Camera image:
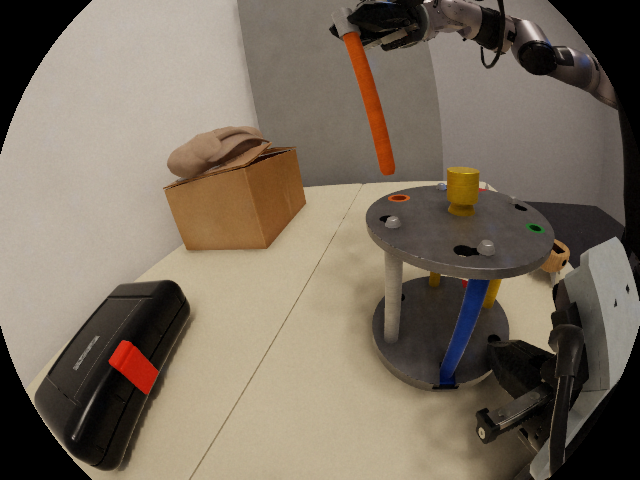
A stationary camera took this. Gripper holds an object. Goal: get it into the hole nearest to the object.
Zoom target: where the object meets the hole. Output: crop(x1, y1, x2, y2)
crop(310, 100, 450, 240)
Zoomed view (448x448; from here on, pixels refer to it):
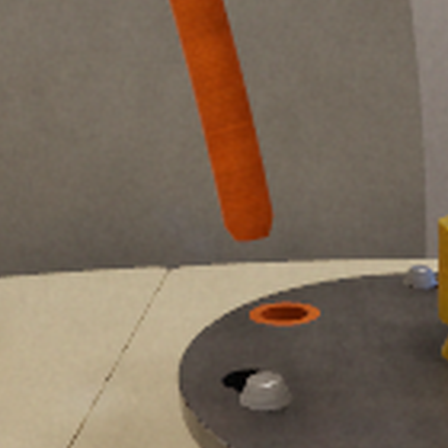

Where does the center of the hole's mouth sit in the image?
(284, 313)

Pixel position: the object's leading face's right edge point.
(272, 234)

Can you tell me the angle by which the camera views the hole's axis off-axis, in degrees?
72.0

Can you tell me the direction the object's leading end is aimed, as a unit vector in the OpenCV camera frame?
[0.26, 0.89, 0.38]

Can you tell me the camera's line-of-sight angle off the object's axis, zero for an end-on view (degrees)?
80.2

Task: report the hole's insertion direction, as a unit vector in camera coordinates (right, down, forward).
[0.17, 0.88, 0.44]

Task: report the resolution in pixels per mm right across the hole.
4.0

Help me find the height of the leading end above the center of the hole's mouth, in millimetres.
21

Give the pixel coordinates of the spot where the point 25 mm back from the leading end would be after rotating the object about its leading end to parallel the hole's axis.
(241, 131)

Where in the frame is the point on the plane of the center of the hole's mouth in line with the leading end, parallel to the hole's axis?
(258, 321)

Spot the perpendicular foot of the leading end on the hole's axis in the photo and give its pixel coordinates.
(279, 231)

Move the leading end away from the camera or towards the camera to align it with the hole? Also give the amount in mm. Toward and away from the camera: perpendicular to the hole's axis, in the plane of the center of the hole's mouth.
Can't tell exactly from this view: probably between 1 mm away and 12 mm away. I'd look again from closer, or from another side.

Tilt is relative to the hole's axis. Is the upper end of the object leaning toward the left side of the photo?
Yes

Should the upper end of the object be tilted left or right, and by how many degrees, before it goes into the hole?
Right, 6.2 degrees

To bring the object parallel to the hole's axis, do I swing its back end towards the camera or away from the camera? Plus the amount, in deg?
2.1 degrees towards

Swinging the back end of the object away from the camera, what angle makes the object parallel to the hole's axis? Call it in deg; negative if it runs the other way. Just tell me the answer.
-2.1
